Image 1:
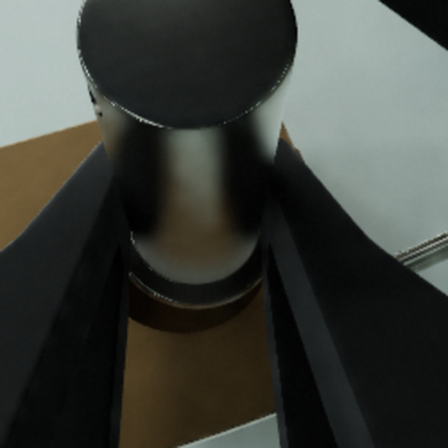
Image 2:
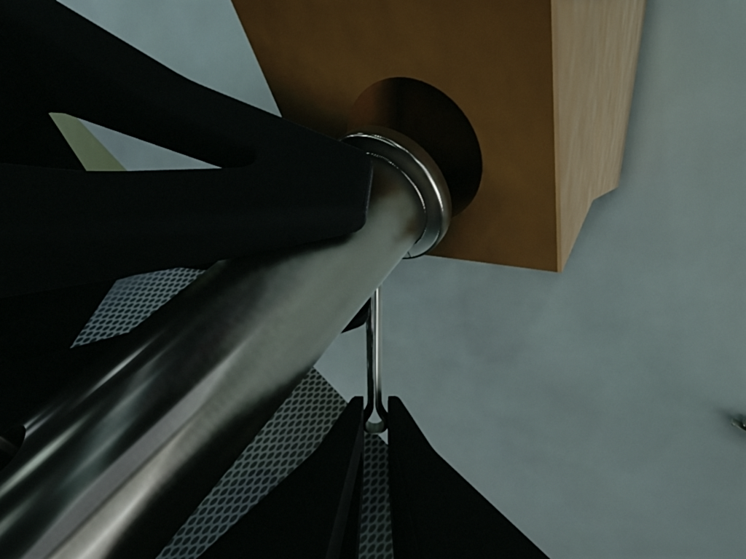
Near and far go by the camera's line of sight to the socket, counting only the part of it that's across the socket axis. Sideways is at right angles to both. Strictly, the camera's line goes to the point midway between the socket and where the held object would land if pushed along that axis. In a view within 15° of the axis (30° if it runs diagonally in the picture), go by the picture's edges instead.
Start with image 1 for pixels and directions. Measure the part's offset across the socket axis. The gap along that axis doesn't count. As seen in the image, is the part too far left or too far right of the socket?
Too far right

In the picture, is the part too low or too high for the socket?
It's too high in the picture.
